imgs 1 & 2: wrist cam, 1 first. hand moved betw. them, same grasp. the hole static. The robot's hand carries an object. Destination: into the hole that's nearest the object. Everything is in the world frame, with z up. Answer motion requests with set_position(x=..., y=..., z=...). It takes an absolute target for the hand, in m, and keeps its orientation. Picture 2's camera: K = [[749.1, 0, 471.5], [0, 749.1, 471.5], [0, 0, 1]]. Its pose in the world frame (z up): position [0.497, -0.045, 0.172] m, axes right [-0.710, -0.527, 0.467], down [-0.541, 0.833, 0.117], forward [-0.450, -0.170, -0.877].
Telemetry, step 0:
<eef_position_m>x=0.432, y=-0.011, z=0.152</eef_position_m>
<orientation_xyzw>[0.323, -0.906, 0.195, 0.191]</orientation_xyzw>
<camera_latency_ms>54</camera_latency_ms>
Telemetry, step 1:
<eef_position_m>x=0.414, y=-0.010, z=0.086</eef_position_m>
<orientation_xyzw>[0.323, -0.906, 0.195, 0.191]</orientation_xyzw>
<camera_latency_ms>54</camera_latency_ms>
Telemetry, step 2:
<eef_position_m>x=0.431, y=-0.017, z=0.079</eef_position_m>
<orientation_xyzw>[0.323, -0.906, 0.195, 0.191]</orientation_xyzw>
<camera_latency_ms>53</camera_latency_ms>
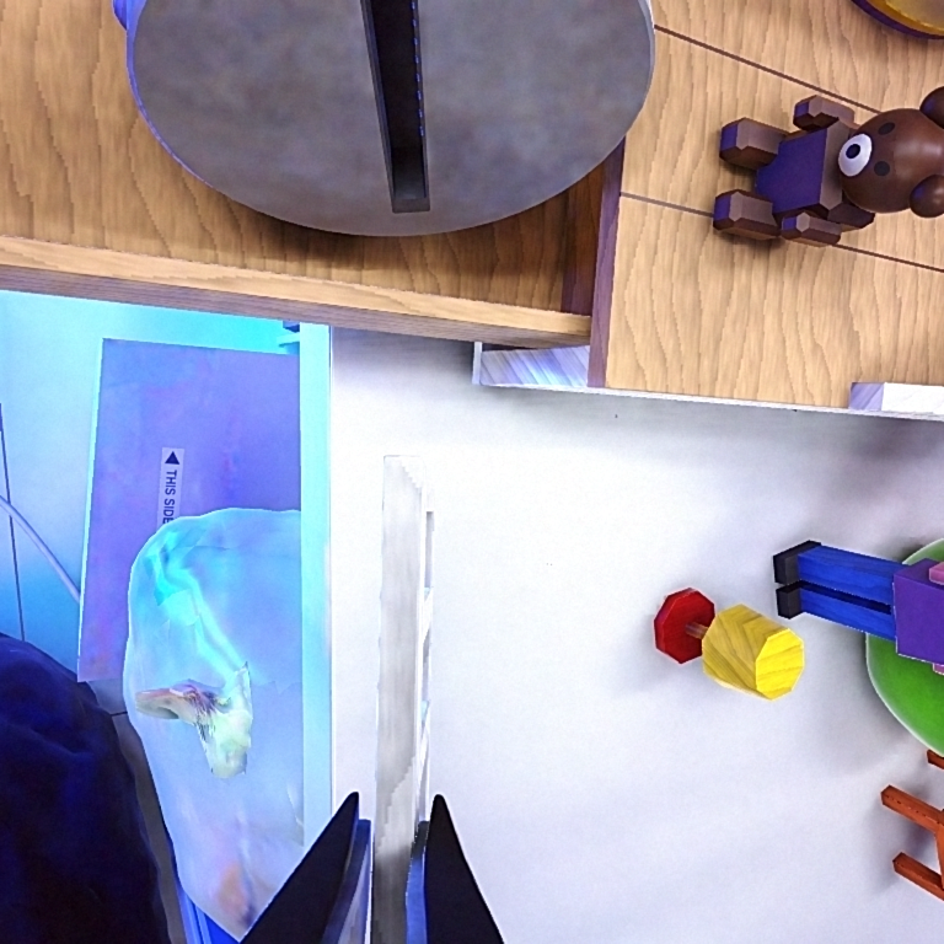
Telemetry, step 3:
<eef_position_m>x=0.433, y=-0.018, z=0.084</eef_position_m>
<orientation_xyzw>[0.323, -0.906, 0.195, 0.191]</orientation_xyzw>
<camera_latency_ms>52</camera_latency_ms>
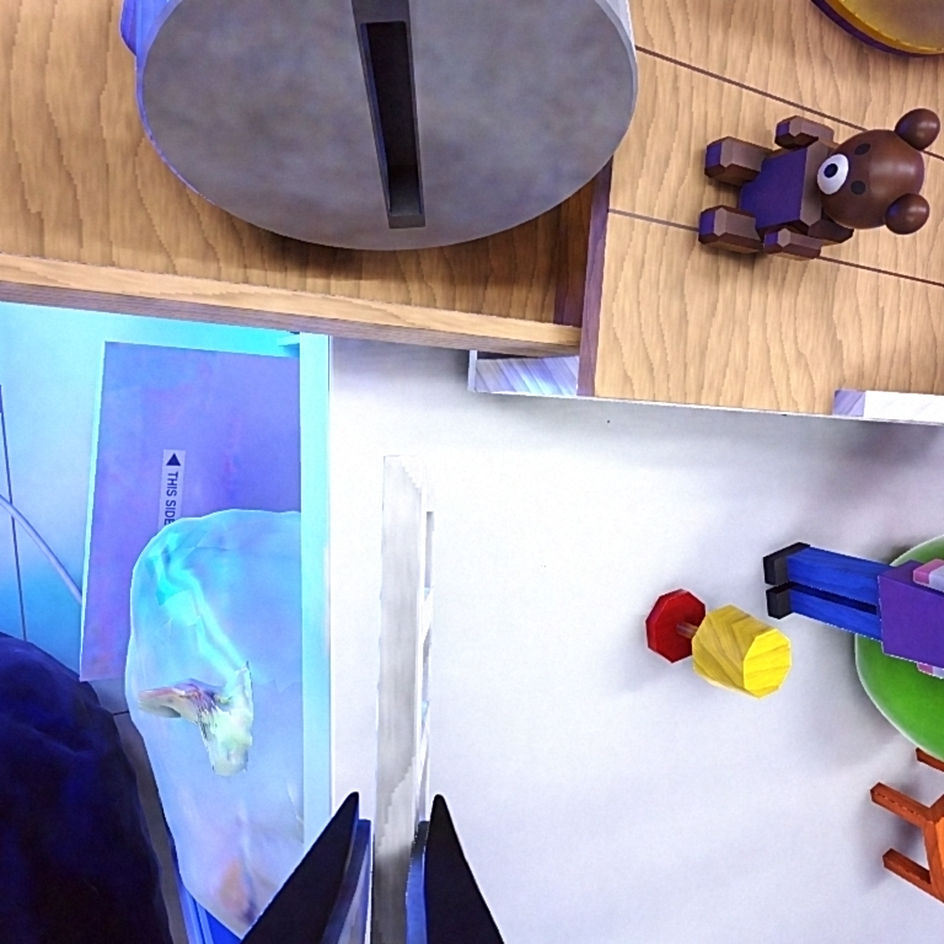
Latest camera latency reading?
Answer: 52 ms
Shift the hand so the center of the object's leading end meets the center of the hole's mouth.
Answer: set_position(x=0.463, y=-0.059, z=0.078)
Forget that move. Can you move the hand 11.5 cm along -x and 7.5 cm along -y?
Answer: set_position(x=0.318, y=-0.093, z=0.084)
